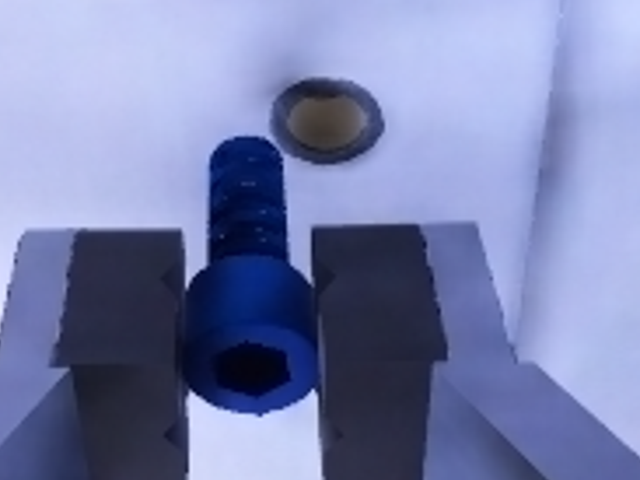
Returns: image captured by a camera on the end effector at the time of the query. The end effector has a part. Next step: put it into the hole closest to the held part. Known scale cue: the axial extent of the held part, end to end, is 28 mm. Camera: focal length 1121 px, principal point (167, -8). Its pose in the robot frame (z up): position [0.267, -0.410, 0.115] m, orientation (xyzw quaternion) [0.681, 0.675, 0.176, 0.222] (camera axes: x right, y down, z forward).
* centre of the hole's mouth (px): (326, 123)
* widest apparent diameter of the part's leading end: 75 px
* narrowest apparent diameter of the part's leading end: 57 px
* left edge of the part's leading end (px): (208, 162)
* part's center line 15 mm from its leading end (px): (248, 261)
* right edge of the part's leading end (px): (283, 159)
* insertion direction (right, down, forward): [0.06, -0.54, 0.84]
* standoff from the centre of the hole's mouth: 7.1 mm
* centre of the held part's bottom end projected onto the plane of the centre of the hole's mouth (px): (245, 119)
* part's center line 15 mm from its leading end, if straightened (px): (245, 263)
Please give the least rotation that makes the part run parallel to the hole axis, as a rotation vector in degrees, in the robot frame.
[1, 1, 0]
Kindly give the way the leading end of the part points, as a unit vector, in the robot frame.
[0.01, -0.02, -1.00]
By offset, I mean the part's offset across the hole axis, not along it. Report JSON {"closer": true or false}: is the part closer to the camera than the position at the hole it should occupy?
{"closer": true}
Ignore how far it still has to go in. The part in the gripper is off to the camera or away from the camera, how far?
To the camera, 1.0 mm.
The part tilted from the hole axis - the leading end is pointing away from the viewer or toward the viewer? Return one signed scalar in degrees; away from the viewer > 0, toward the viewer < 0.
1
